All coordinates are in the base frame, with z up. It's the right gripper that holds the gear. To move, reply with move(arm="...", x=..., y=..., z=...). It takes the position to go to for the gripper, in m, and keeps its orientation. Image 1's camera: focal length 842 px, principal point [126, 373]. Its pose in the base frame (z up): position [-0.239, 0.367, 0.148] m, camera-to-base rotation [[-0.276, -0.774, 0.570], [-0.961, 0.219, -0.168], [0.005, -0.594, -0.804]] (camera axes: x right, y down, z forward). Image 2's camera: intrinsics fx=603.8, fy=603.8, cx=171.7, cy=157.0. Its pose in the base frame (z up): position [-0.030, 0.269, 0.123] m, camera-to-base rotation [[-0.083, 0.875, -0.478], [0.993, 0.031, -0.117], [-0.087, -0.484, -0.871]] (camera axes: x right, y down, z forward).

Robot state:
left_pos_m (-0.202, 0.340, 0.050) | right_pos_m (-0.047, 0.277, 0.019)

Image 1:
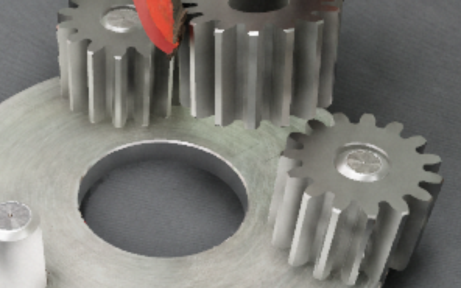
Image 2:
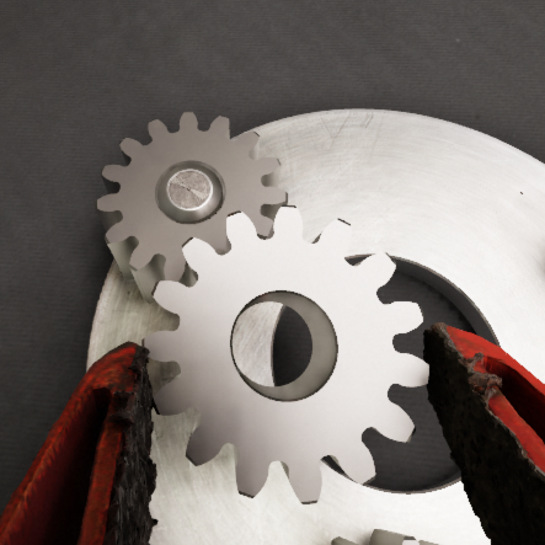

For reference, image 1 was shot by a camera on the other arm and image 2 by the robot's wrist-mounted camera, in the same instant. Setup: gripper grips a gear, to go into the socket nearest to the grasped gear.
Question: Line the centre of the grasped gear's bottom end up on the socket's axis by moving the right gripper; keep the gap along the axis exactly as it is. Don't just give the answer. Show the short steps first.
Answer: Now at (-0.047, 0.277, 0.019)
Move by (-0.003, 0.027, 0.000)
x: -0.047 - 0.003 = -0.050
y: 0.277 + 0.027 = 0.304
z: 0.019 + 0.000 = 0.019
=> move(arm="right", x=-0.050, y=0.304, z=0.019)
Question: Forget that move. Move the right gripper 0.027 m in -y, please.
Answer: move(arm="right", x=-0.047, y=0.250, z=0.019)
